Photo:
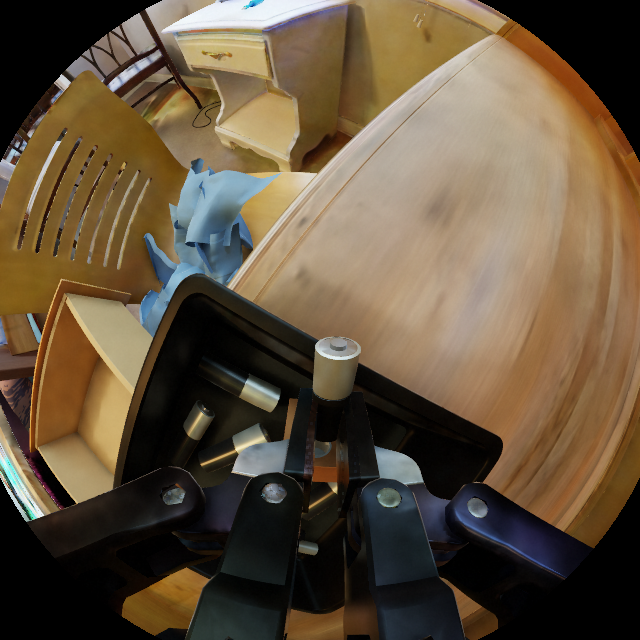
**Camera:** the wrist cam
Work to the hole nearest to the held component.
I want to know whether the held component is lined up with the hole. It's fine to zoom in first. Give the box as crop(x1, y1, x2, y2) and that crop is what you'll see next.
crop(230, 350, 380, 500)
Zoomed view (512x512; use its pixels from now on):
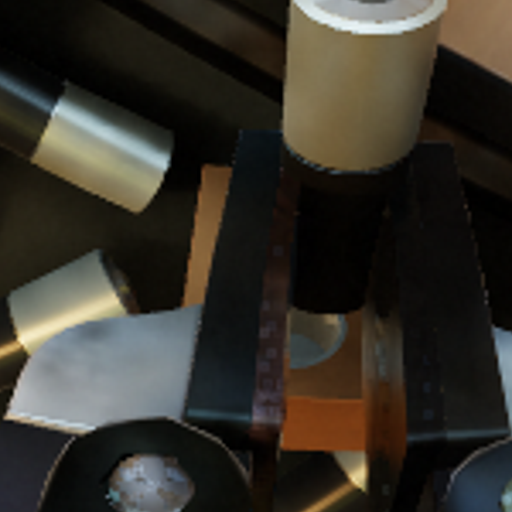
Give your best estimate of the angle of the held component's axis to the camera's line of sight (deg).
31
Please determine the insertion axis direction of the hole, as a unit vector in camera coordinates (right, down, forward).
[-0.07, 0.84, 0.54]
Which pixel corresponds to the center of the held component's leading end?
(327, 282)
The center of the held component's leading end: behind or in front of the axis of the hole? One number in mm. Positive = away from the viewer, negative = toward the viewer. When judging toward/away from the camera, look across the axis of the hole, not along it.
-1.9
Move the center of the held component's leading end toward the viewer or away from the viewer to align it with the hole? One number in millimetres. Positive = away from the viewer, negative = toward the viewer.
+1.9
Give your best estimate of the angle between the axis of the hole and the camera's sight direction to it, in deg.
28
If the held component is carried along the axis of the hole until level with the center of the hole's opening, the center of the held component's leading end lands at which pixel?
(316, 343)
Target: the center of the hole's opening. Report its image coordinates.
(283, 325)
